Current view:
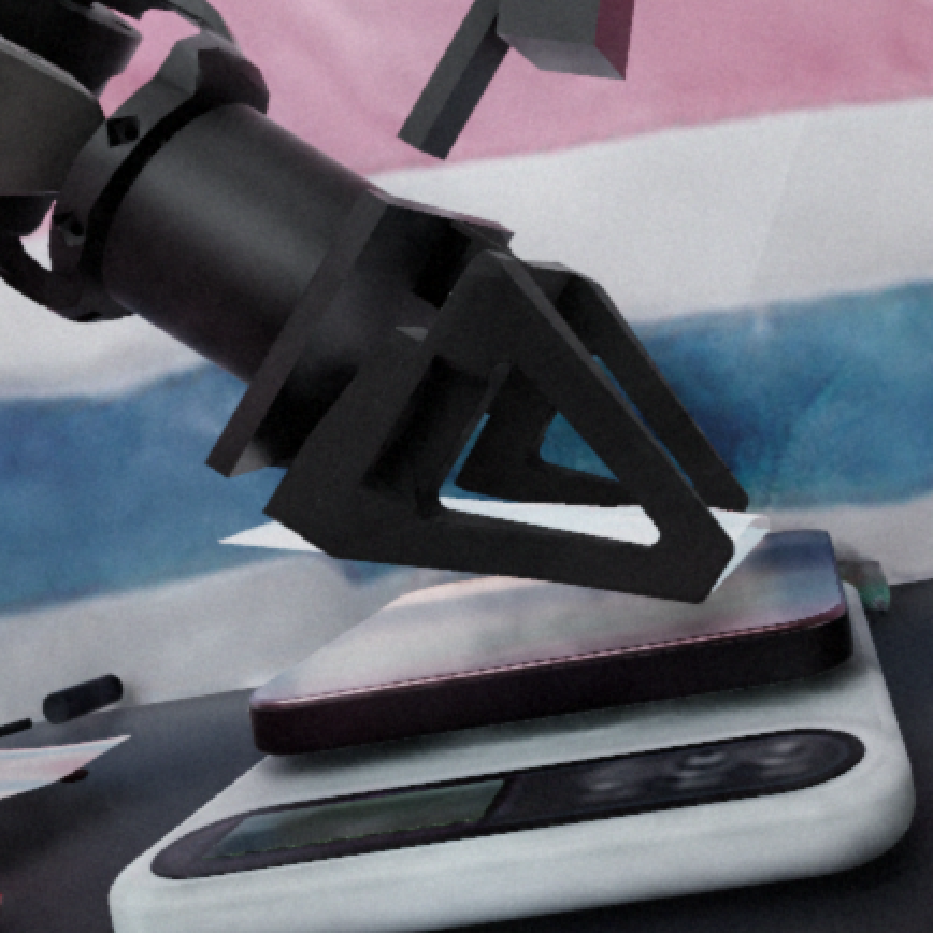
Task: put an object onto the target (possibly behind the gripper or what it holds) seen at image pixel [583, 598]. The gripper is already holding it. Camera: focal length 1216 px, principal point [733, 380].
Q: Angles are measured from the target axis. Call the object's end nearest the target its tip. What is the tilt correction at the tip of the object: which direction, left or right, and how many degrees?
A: Right, 13°
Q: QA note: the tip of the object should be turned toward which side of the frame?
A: Right
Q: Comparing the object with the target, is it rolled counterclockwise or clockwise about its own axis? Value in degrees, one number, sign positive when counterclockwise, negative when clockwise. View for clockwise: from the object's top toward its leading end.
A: -1
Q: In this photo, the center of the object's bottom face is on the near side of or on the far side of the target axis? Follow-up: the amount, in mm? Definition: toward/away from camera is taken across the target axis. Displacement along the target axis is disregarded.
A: Hard to tell from this view: somewhere between 12.0 mm to the near side and 1.0 mm to the far side. A closer look or another angle would help.
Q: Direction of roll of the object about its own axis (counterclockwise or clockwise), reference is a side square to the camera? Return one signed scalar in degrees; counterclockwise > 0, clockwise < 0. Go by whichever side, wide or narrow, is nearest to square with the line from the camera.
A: -12
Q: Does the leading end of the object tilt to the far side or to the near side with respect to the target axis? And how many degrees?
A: far side, 5°
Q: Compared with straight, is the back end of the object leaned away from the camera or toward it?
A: Toward the camera
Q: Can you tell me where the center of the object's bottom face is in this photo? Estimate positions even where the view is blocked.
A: [527, 536]
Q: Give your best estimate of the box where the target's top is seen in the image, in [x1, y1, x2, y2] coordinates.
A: [220, 523, 850, 709]
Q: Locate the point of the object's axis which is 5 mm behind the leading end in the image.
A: [528, 515]
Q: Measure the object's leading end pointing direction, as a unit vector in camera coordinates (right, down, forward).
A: [-0.08, 1.00, 0.06]
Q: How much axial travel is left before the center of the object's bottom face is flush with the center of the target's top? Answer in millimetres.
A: 18.5 mm
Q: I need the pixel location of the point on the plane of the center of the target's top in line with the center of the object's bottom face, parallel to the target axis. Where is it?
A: [539, 611]
